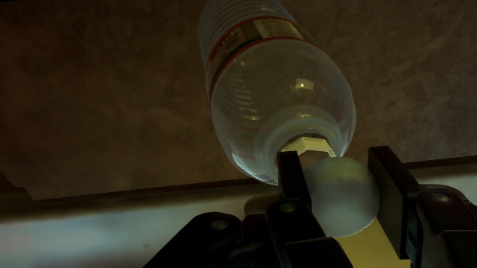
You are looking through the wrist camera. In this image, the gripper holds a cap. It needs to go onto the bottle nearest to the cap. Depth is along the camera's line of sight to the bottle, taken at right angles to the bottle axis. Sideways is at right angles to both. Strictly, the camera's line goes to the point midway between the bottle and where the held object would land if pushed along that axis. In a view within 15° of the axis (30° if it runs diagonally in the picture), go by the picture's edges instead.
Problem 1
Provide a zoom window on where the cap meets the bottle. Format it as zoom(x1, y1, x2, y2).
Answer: zoom(240, 90, 410, 260)
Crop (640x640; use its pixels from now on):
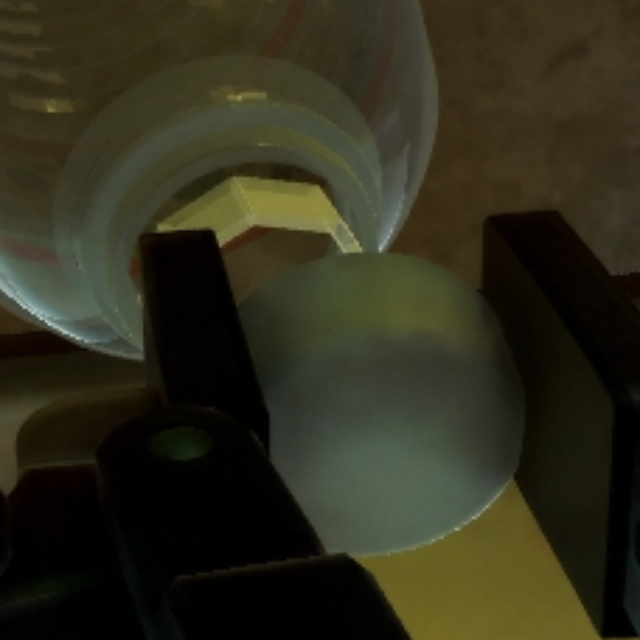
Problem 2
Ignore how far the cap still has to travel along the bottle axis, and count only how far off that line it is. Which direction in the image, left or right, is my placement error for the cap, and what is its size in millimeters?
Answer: Right, 5 mm
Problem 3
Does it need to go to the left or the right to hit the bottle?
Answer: left
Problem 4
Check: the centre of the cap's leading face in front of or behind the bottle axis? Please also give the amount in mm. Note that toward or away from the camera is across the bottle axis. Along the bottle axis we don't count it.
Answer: Behind, 3 mm
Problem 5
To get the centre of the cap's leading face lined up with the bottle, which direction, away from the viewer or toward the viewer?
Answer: Toward
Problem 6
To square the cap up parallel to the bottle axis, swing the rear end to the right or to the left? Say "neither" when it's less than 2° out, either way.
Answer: Right
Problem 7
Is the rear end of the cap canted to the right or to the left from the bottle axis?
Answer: Left
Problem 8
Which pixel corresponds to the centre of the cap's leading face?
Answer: (353, 374)
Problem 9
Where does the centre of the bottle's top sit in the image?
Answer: (267, 310)
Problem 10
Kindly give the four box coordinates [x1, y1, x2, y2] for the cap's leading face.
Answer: [201, 250, 505, 489]
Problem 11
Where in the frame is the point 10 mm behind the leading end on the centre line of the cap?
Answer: (373, 444)
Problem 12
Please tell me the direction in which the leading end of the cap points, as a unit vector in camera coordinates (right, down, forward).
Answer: [-0.01, -0.52, 0.85]
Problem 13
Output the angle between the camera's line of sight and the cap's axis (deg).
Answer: 39°
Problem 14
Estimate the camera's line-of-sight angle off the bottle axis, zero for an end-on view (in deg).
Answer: 37°
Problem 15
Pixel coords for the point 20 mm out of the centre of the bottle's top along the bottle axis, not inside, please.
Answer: (327, 434)
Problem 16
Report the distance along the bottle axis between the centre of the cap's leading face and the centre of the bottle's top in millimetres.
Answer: 10 mm
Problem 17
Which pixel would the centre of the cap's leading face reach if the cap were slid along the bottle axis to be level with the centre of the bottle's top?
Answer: (321, 313)
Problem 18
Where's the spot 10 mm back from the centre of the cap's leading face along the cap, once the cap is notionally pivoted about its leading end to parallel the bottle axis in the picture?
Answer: (387, 439)
